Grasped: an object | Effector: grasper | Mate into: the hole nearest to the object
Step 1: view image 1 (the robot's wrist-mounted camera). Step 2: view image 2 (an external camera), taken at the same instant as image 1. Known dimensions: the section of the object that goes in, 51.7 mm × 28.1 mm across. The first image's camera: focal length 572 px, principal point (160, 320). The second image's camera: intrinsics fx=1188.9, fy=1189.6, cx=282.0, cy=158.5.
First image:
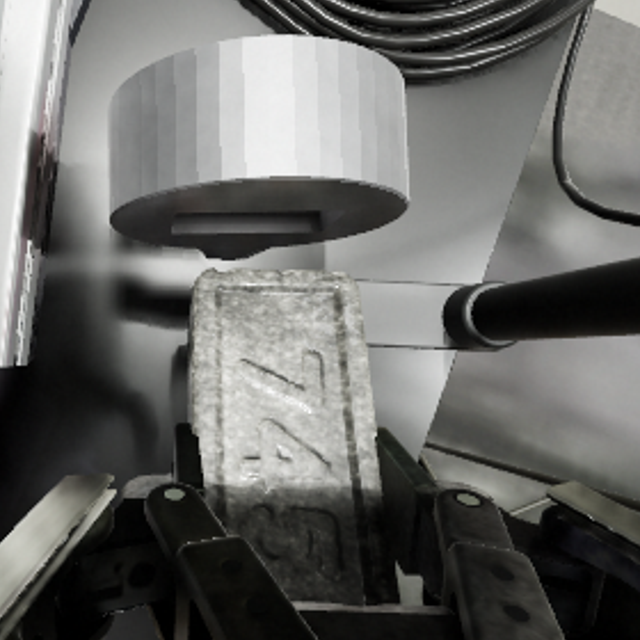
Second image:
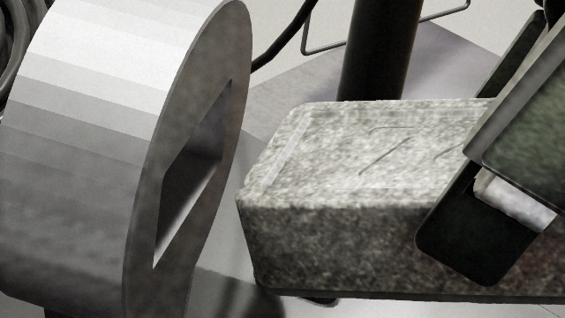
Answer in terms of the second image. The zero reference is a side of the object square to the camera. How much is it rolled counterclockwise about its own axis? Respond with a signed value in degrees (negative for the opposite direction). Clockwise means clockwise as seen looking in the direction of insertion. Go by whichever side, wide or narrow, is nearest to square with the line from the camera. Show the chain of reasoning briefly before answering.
Across its leading end, its midline runs from (256, 151) to (280, 237)
Square to the camera, that would run from (268, 143) to (268, 246)
So it's rolled about 34° counterclockwise
Answer: 34
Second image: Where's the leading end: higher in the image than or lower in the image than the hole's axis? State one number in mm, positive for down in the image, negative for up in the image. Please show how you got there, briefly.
Leading end at (268, 195), hole at (194, 168)
Gap along the axis ≈ 19.7 mm
Pushed straight in, it lands at (199, 174)
Its miss has a component of 4.2 px down in the image
Scale that way ≈ 3.78 px/mm
Offset = 4.2 / 3.78 = 1.1 mm
Answer: 1.1
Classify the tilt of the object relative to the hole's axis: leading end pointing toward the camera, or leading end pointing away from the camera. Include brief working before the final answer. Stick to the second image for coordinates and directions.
If it were straight, the object would be seen about 80° from end-on
It's seen about 66° from end-on
Its rear end leans 80 - 66 = 14° toward the camera, so its leading end points away from the camera
Answer: Away
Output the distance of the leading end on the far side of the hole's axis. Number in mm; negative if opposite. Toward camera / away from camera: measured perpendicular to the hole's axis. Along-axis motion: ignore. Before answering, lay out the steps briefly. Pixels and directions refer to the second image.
The second image: leading end at (268, 195), hole at (194, 168)
The first image: leading end at (267, 285), hole at (253, 223)
Let g be the gap along the axis, d the offset away from the second image's camera, and s the offset downward in the second image
s ≈ 1.1 mm
In the second image it looks 20.8 mm out along the axis: 0.97 g + 0.23 d = 20.8
In the first image it looks 4.0 mm across the axis (right is positive): 0.68 d - 0.73 s = 4.0
Solving: g = 19.8 mm, d = 7.1 mm
Answer: 7.1
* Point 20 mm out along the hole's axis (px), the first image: (254, 285)
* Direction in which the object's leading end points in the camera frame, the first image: [0.02, -0.91, 0.42]
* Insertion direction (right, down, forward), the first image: [-0.02, -1.00, 0.07]
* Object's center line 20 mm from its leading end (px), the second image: (339, 194)
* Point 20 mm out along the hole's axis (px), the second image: (266, 189)
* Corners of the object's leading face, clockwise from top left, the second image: (283, 108), (305, 192), (252, 287), (226, 198)
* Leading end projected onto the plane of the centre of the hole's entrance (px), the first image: (265, 226)
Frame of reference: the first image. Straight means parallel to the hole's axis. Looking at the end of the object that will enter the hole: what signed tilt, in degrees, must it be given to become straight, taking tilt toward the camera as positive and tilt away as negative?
21°
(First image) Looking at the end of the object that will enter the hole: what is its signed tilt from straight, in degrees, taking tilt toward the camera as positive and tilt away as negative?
-21°
